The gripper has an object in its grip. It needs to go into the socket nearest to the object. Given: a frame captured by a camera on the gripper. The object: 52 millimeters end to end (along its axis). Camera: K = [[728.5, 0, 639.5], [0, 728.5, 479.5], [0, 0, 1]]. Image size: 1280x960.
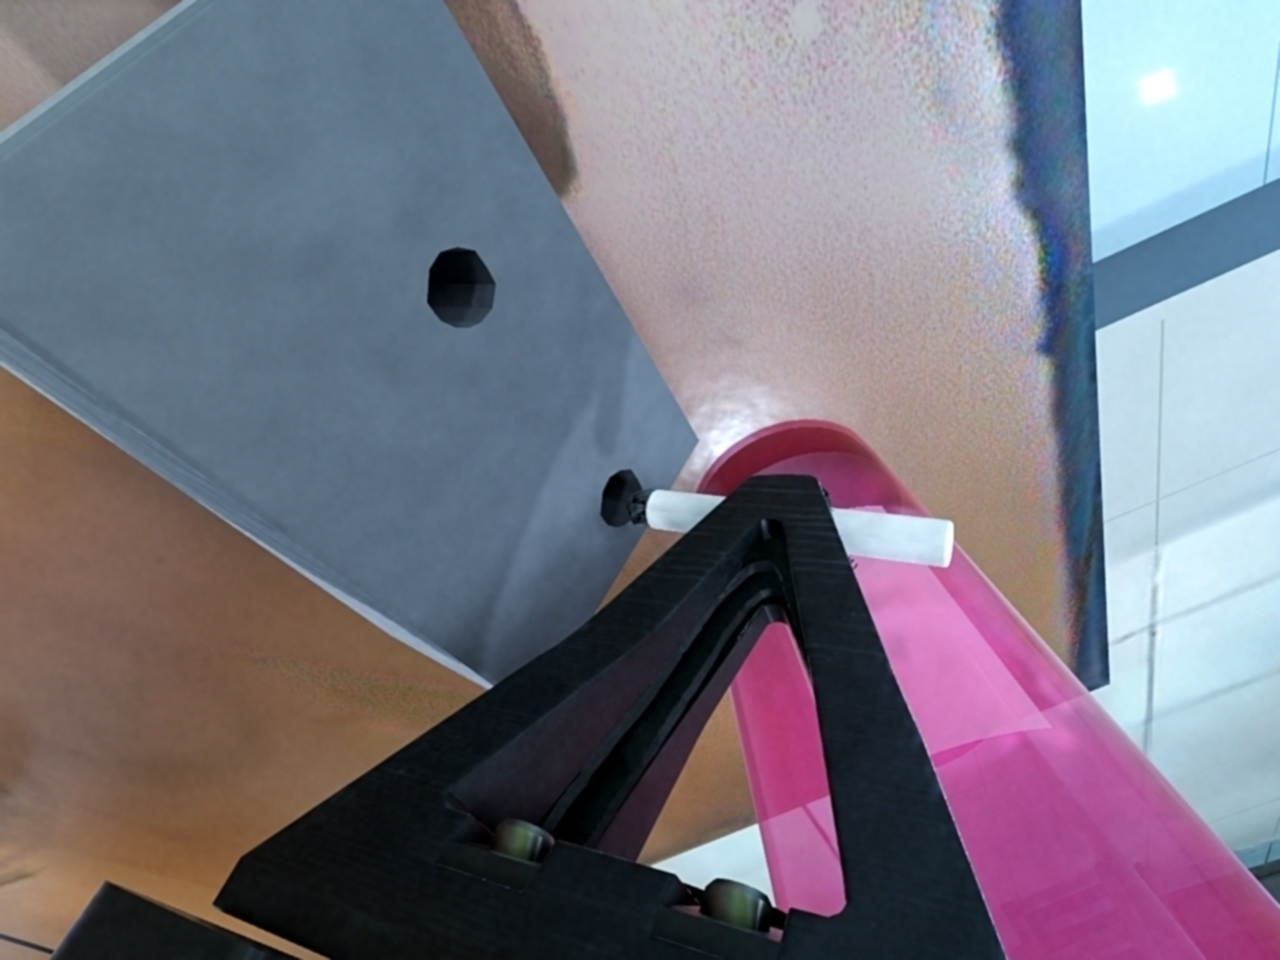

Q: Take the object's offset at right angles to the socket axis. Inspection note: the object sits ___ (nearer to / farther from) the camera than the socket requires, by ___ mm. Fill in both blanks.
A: Nearer to, 5 mm
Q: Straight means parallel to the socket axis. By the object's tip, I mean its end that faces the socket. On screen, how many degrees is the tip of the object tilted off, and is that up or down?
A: 7°, down
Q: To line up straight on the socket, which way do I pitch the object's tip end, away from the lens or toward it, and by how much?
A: Away from the lens, 10°
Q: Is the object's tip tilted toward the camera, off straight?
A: Yes.
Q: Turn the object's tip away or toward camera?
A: away
